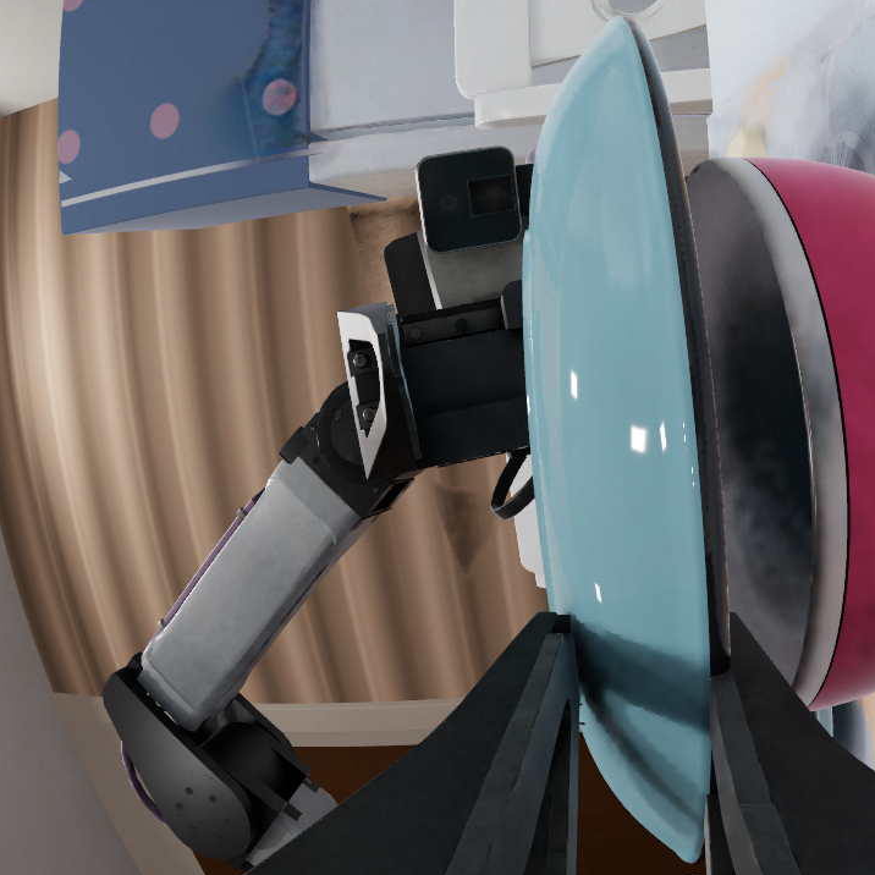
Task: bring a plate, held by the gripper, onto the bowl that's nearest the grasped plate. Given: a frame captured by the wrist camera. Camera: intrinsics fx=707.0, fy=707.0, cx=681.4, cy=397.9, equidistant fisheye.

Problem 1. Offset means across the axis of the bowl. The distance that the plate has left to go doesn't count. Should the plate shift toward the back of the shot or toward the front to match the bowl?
Toward the front
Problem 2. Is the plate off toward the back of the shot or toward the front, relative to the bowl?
Toward the back
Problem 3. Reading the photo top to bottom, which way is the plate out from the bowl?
Toward the top
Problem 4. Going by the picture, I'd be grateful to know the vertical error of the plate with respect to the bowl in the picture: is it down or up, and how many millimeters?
Up, 1.9 mm
